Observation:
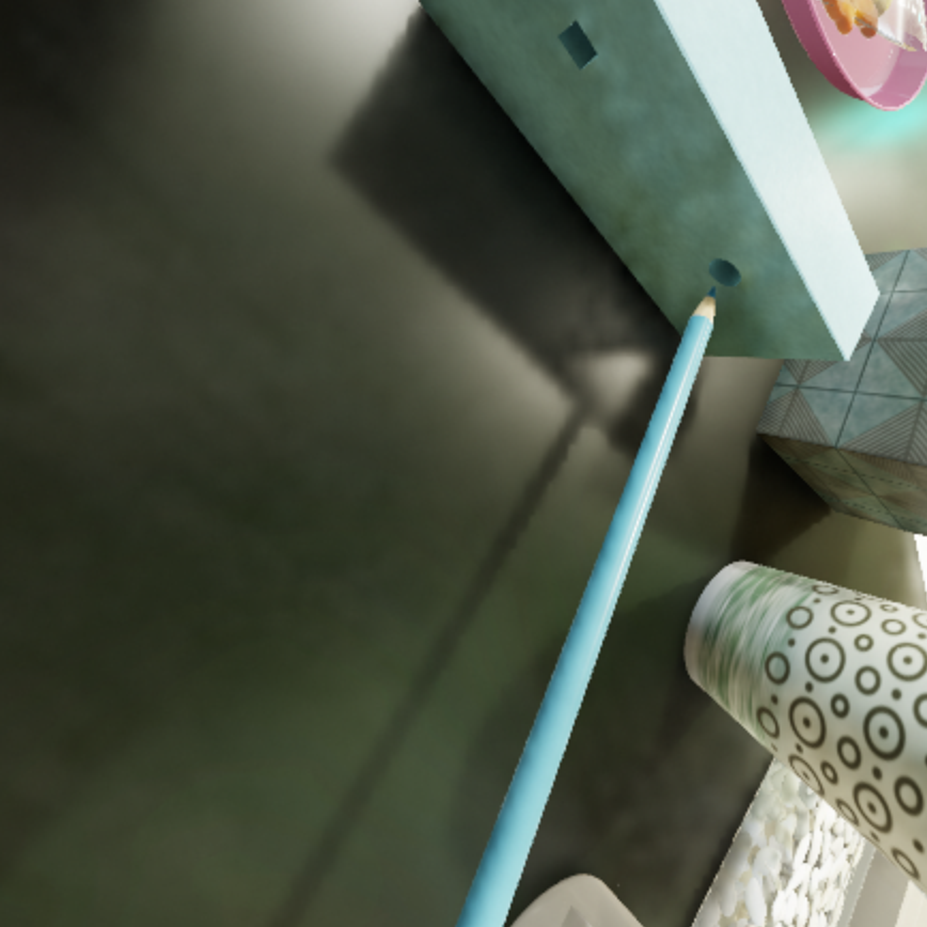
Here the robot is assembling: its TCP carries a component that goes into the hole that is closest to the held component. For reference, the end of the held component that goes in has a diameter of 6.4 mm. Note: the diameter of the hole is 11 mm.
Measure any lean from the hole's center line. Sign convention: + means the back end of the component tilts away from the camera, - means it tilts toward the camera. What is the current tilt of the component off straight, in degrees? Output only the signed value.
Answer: -8
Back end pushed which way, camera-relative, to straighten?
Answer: Away from the camera.
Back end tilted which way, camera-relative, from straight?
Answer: Toward the camera.
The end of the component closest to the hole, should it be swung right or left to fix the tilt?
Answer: It should be swung right.
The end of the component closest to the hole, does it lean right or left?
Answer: It leans left.
